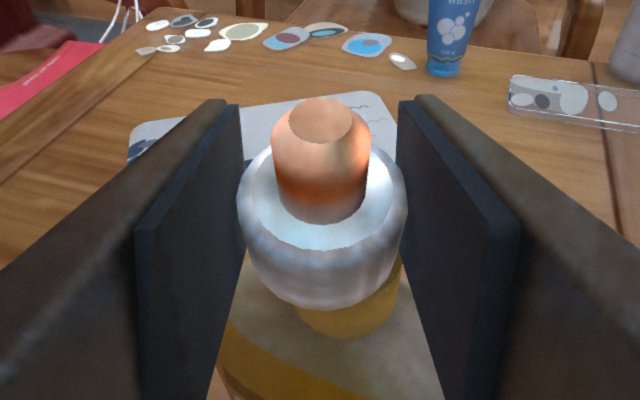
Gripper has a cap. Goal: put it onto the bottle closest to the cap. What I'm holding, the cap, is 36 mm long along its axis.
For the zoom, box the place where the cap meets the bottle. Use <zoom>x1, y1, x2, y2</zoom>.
<zoom>150, 0, 490, 340</zoom>
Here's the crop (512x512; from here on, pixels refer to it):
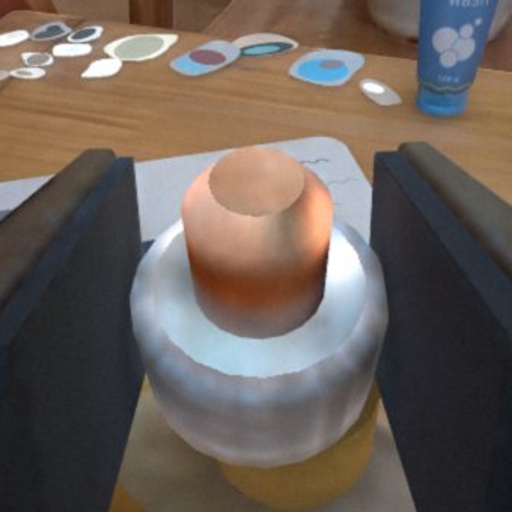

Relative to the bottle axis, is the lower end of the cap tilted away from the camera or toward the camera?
away

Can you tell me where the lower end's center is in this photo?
(261, 361)

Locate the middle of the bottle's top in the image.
(293, 377)

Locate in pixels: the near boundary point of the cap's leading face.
(260, 468)

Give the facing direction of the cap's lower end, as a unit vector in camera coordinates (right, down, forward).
[0.02, 0.56, 0.83]

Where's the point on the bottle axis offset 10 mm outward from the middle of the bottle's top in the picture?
(294, 330)

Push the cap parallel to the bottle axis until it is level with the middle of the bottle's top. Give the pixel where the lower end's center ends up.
(261, 378)

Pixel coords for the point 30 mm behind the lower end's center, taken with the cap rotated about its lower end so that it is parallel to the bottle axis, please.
(255, 184)
